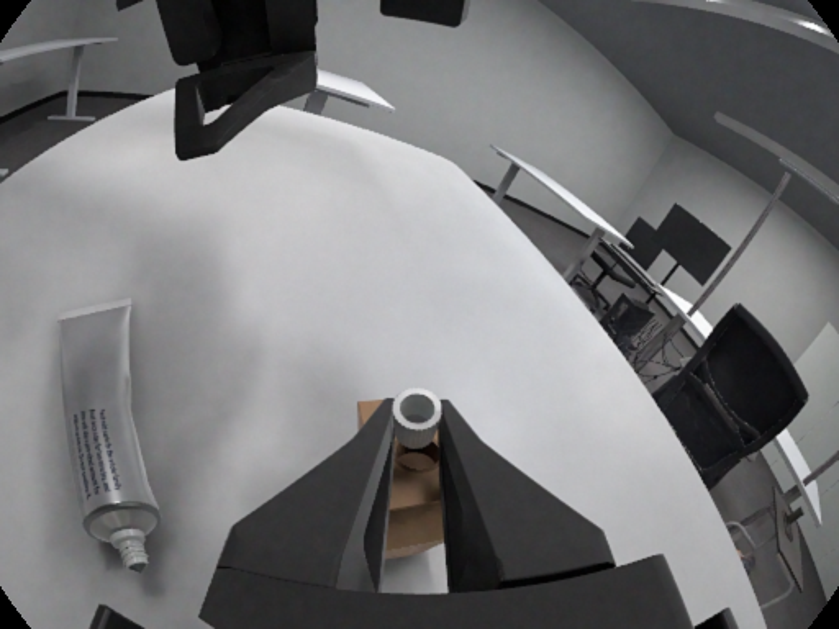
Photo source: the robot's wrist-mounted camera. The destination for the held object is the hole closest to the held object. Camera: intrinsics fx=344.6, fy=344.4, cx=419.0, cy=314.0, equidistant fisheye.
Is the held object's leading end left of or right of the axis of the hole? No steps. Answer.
Left
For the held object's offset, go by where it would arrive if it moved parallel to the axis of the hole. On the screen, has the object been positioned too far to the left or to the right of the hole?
It has been positioned too far to the left.
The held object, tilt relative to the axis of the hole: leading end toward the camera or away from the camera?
Away
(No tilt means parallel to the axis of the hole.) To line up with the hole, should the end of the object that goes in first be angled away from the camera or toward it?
toward
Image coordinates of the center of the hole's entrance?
x=417, y=452
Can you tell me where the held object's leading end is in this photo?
x=414, y=431
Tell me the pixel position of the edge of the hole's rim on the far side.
x=419, y=436
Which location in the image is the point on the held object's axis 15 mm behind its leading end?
x=417, y=410
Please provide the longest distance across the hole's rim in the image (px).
45 px
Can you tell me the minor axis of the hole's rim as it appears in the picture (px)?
33 px
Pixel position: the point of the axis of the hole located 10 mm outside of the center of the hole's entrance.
x=420, y=433
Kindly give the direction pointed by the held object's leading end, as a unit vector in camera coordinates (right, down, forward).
[-0.07, 0.73, 0.68]
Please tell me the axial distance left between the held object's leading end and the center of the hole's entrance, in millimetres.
10.4 mm
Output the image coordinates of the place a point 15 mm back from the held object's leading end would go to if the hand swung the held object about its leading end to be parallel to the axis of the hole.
x=418, y=399
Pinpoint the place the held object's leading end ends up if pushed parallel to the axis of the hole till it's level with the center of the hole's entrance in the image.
x=412, y=451
